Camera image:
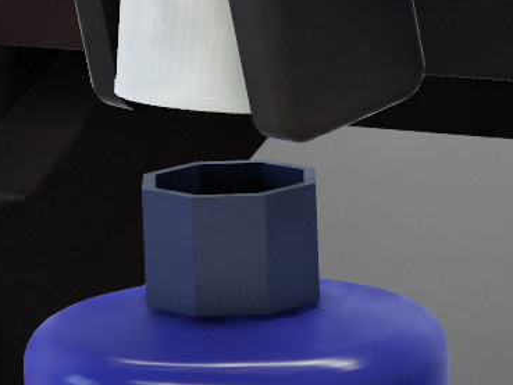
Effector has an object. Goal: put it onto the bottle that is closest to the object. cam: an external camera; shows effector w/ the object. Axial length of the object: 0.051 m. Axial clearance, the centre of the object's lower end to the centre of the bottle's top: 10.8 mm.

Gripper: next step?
Swing the object's back end 4.8° to the left and 3.9° nearer to the camera, pivoting on its leading end. Shift the object 6.3 mm further from the camera. Then push it straight on.
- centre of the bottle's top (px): (229, 178)
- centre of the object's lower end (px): (232, 98)
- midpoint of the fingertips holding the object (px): (262, 97)
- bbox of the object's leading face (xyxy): [114, 83, 349, 114]
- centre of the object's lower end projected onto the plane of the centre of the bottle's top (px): (235, 189)
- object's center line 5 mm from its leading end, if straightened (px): (231, 56)
